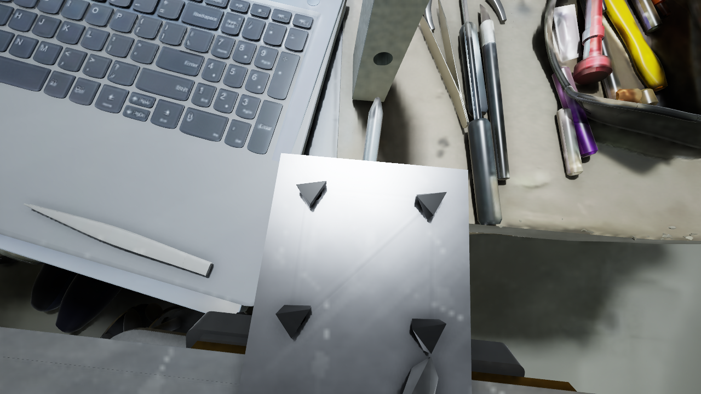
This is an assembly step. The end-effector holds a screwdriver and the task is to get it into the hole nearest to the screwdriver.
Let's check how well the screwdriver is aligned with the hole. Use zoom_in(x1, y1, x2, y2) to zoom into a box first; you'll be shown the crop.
zoom_in(310, 10, 440, 140)
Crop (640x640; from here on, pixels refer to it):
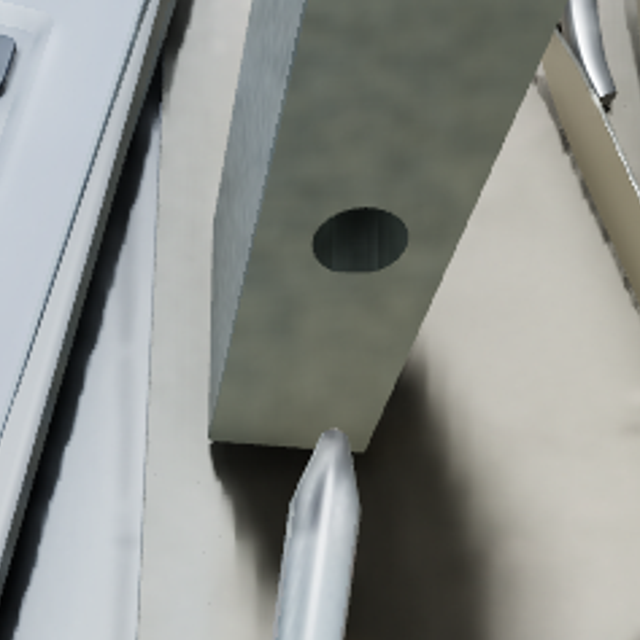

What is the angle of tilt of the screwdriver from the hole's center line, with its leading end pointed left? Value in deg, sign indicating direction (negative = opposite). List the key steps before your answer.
Leading end at (336, 427)
20 mm back along its center line: (312, 604)
If it were straight, that would be at (335, 598)
The difference has a component of 23.7 px left
At about 9.29 px/mm, that's 23.7 / 9.29 = 2.6 mm
Its tail end leans asin(2.6 / 20) = 7° that way, so its leading end points right
Answer: -7

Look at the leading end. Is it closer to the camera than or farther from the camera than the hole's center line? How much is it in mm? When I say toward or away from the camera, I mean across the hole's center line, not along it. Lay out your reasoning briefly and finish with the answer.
Leading end at (336, 427), hole at (360, 242)
Gap along the axis ≈ 23.0 mm
Pushed straight in, it lands at (336, 241)
Its miss has a component of 2.5 px closer to the camera
Scale that way ≈ 6.08 px/mm
Offset = 2.5 / 6.08 = 0.4 mm
Answer: 0.4 mm closer

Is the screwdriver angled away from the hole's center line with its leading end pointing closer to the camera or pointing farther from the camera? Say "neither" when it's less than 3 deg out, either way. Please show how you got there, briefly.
If it were straight, the screwdriver would be seen about 59° from end-on
It's seen about 65° from end-on
Its tail end leans 65 - 59 = 6° farther from the camera, so its leading end points closer to the camera
Answer: closer
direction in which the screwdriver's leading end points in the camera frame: [0.14, -0.99, 0.06]
